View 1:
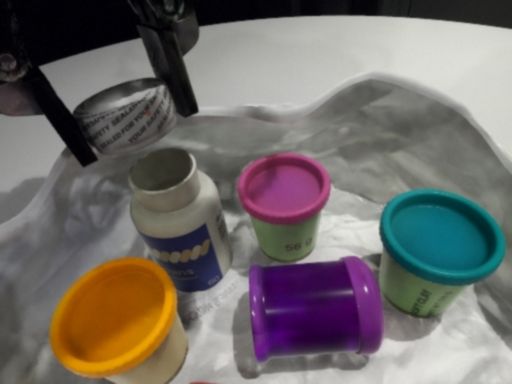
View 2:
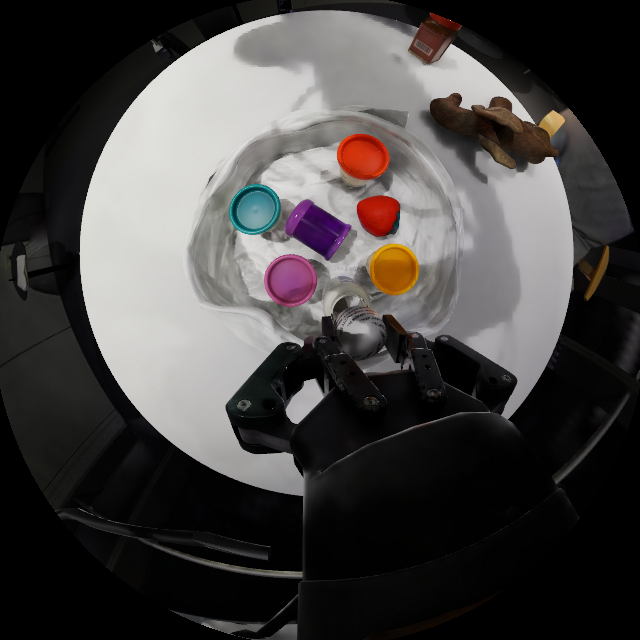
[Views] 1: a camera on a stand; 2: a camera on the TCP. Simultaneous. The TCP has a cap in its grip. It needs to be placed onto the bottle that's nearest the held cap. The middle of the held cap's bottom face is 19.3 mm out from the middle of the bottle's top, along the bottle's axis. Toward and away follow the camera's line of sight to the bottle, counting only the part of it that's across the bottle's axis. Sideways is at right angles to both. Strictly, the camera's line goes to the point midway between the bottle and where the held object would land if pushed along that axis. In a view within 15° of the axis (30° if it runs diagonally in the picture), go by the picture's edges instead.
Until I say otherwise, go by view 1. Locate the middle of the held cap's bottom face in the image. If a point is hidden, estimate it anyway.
[137, 132]

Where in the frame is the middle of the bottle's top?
[161, 168]

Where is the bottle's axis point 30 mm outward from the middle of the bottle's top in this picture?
[140, 114]

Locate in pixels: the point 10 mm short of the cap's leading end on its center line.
[127, 112]

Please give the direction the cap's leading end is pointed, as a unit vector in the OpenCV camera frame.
[0.22, 0.77, 0.60]

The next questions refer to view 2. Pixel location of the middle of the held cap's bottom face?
[356, 327]

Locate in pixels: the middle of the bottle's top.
[350, 313]

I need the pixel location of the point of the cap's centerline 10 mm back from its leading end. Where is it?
[359, 333]

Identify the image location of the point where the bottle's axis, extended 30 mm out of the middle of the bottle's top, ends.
[355, 324]

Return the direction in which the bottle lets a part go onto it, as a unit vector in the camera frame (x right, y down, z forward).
[0.00, -0.30, 0.95]

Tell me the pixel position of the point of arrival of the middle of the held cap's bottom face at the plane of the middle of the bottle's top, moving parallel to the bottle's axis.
[353, 319]

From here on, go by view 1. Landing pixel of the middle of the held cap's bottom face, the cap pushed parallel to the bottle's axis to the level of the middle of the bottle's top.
[151, 165]

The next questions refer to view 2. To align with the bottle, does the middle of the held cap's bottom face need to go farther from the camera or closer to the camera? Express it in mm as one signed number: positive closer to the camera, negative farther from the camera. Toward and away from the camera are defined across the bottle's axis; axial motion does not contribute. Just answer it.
7

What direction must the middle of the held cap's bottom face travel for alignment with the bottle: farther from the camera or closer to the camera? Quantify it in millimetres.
7 mm closer

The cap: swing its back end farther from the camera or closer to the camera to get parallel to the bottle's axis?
closer

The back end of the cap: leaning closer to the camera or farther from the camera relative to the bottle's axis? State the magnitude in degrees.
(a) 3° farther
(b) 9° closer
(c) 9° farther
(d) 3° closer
c

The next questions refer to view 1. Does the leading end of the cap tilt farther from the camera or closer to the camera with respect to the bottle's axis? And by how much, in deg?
9° closer
